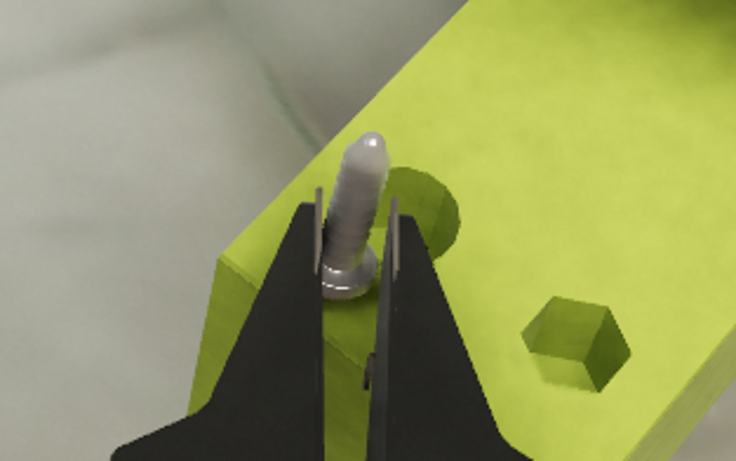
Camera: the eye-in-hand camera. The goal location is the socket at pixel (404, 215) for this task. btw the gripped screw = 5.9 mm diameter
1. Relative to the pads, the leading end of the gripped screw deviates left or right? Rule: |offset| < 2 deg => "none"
Left

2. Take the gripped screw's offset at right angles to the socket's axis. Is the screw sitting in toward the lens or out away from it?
in

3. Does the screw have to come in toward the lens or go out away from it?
out

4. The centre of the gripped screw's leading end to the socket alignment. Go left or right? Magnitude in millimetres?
3.8 mm right

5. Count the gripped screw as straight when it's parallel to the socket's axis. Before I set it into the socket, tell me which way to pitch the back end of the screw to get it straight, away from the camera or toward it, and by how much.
Toward the camera by 13°

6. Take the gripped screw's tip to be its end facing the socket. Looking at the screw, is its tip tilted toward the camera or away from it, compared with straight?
toward

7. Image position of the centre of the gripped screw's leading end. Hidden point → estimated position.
(332, 277)

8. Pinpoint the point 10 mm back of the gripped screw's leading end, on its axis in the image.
(360, 183)

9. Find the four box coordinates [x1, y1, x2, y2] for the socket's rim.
[348, 167, 459, 265]

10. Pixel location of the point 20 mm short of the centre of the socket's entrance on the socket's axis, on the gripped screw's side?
(448, 69)

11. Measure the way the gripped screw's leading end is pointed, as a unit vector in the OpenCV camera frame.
[-0.21, 0.68, 0.70]

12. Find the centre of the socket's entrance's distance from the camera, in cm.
20.6 cm

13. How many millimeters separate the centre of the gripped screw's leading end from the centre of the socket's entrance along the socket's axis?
1.8 mm

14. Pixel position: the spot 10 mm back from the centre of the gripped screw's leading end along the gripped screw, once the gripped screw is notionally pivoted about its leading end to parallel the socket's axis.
(351, 208)

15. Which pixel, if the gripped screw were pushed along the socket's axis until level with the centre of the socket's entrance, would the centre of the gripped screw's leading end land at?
(329, 289)
